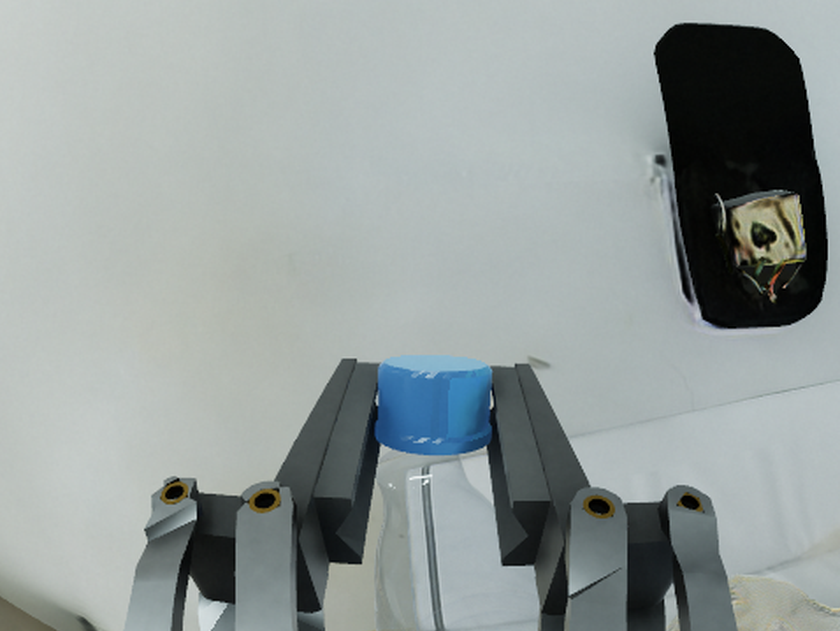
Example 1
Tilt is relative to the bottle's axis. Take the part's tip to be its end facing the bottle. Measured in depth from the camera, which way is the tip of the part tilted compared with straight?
Toward the camera
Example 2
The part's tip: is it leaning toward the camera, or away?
toward
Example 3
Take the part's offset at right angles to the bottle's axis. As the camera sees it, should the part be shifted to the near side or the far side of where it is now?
the far side
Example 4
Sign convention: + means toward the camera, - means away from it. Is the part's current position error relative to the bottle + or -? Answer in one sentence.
The error is +.
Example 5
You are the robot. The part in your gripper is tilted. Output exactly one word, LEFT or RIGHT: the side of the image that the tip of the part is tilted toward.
LEFT
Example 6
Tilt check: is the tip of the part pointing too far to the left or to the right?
left
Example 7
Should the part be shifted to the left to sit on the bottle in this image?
Yes
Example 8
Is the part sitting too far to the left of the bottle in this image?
No
